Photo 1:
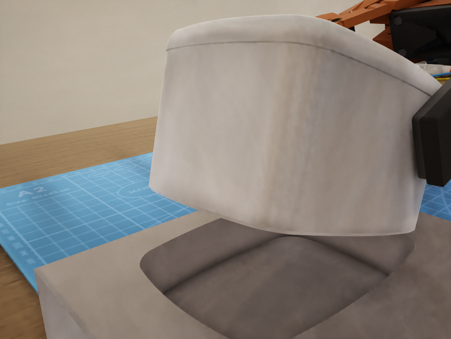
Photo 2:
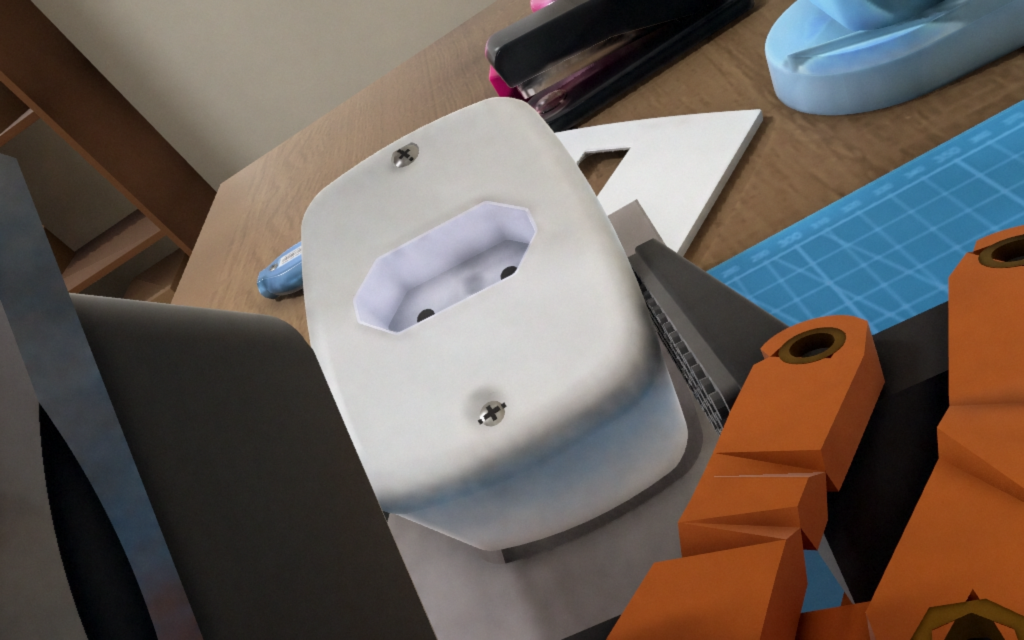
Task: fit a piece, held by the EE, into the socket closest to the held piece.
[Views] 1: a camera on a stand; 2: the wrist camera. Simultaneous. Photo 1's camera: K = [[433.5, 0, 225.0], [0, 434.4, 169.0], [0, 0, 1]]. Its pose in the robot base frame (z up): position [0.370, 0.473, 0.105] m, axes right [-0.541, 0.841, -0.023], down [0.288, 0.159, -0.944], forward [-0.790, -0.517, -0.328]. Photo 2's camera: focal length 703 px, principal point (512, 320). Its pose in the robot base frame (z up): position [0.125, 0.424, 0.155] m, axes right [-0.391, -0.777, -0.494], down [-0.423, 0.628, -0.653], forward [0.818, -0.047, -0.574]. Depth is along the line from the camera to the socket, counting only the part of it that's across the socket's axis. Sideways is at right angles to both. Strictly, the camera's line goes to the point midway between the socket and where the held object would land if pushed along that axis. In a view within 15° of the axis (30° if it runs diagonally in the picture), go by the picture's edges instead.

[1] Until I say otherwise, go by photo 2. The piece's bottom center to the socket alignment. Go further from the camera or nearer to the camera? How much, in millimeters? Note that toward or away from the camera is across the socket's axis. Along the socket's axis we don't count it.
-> further, 1.3 mm
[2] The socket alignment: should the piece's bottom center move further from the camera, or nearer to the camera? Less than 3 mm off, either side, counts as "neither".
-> neither
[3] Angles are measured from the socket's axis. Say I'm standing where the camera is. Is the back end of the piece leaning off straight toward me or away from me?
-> Toward
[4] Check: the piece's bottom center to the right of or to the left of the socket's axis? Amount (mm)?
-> left, 0.9 mm
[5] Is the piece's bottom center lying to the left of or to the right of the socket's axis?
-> left
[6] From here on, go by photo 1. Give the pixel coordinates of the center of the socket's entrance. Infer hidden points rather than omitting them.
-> (280, 249)
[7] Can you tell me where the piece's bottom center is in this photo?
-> (285, 210)
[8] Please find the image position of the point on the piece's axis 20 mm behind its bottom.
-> (297, 147)
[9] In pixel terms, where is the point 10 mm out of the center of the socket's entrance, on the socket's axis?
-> (280, 221)
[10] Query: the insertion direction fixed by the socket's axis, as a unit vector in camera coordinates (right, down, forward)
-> [0.02, 0.94, 0.33]
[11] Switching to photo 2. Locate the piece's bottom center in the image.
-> (527, 369)
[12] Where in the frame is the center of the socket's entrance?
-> (554, 397)
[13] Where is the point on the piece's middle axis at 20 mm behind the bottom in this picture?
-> (496, 331)
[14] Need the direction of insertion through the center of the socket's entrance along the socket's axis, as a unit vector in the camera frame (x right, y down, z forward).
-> [0.49, 0.65, 0.57]
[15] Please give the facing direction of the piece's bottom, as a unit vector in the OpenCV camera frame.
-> [0.35, 0.46, 0.81]
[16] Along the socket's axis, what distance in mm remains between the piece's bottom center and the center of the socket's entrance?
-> 13.5 mm
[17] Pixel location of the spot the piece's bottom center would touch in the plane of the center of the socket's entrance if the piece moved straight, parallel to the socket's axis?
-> (553, 402)
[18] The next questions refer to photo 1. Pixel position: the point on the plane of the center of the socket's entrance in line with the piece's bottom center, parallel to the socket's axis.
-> (284, 249)
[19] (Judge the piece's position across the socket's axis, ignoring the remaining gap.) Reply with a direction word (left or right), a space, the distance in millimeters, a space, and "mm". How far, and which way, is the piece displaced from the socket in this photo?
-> right 1.4 mm
